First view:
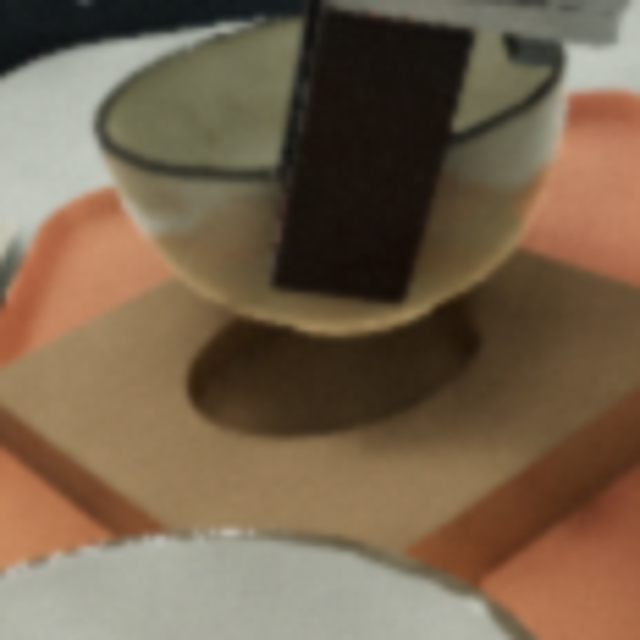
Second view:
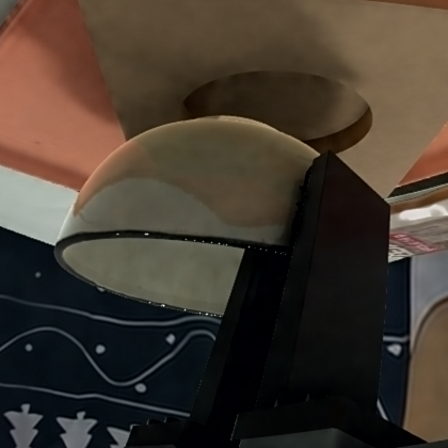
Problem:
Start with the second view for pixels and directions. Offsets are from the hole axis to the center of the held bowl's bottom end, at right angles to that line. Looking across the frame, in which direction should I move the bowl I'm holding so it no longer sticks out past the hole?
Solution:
To the right.
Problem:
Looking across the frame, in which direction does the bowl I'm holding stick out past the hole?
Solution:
To the left.
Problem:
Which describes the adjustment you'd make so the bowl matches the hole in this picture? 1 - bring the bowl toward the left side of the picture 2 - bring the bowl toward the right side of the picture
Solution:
2
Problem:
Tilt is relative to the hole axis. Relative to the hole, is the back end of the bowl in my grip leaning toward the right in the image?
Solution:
No
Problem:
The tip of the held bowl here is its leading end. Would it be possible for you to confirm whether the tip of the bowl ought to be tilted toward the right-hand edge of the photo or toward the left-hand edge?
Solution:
It ought to be tilted toward the left-hand edge.
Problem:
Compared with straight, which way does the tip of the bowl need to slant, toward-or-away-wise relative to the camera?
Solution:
Toward the camera
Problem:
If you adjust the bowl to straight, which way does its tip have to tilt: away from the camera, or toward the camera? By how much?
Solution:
Toward the camera, 3 degrees
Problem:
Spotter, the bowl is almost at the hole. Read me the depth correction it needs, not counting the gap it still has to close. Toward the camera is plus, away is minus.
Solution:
+5.5 mm
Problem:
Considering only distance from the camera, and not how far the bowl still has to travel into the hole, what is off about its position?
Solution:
It is too far from the camera
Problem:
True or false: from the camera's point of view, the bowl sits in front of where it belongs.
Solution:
False
